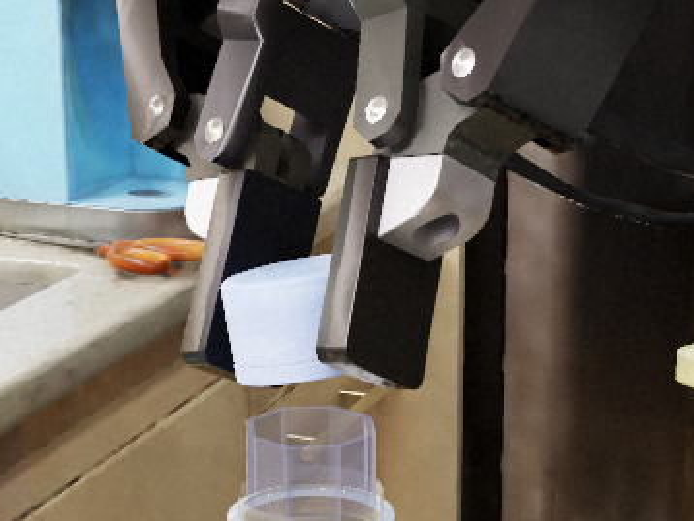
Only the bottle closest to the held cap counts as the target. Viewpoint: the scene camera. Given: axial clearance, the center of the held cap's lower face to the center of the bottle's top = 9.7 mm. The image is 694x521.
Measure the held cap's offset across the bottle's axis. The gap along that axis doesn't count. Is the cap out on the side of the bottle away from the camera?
Yes
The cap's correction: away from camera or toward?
Toward the camera.
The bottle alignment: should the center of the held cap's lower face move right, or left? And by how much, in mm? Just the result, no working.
1.6 mm left
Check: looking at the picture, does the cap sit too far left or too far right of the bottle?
Too far right
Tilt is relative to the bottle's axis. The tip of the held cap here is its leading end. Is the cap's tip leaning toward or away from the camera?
It's leaning toward the camera.
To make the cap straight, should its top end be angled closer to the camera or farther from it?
It should be angled closer to the camera.
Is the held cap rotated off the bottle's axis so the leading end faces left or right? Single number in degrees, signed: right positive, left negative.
10
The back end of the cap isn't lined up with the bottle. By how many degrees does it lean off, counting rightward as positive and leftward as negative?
-10°
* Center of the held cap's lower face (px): (318, 365)
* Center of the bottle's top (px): (310, 426)
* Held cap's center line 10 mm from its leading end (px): (308, 312)
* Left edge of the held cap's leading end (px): (237, 381)
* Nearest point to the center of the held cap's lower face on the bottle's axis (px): (309, 375)
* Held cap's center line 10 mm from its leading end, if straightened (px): (318, 313)
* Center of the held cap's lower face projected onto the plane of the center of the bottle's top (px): (318, 416)
